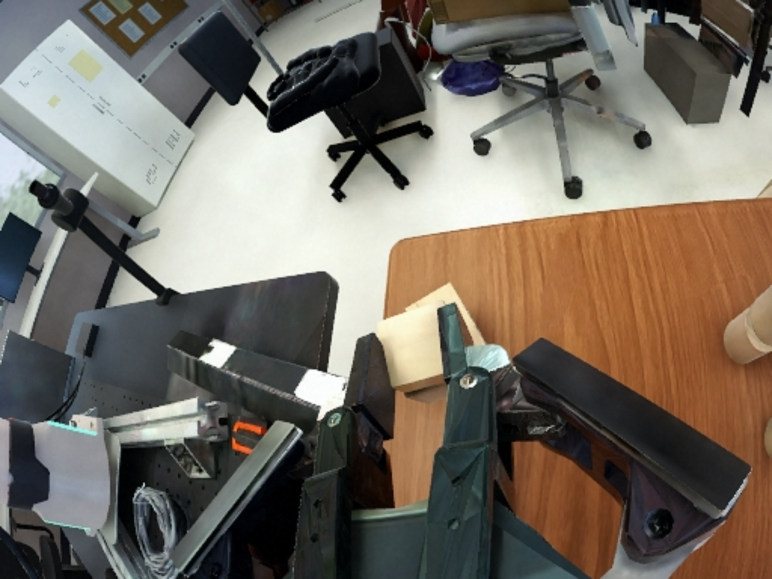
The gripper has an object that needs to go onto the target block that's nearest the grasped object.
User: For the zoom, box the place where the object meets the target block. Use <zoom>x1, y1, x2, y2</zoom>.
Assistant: <zoom>370, 250, 530, 410</zoom>
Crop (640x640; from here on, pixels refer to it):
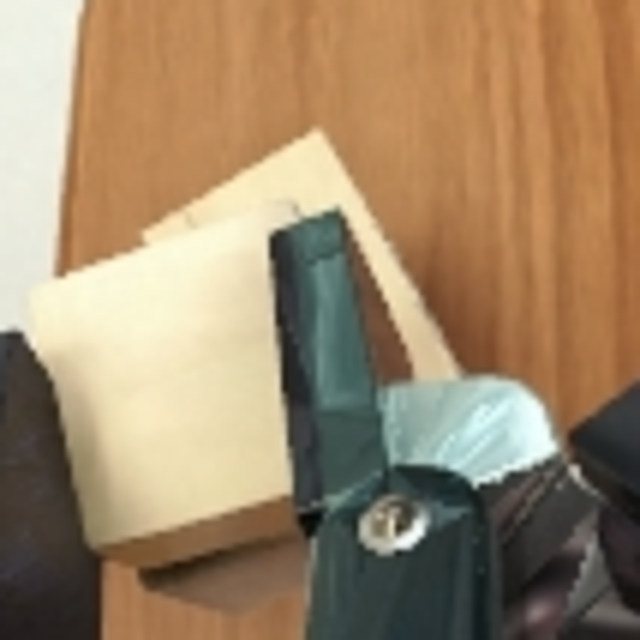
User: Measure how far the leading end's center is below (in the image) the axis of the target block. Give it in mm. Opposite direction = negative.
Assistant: 0
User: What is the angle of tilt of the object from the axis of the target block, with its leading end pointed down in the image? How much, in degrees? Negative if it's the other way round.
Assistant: 0
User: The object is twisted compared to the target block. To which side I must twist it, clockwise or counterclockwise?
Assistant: Counterclockwise
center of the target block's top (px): (226, 412)
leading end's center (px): (229, 408)
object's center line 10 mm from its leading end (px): (198, 384)
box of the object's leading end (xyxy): [79, 240, 397, 578]
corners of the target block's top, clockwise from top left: (69, 337), (307, 232), (402, 493), (139, 594)
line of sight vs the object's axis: 23 deg
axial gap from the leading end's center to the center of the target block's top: 0 mm
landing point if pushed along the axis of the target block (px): (230, 409)
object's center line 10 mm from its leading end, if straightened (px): (198, 384)
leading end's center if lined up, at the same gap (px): (225, 411)
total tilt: 0 deg
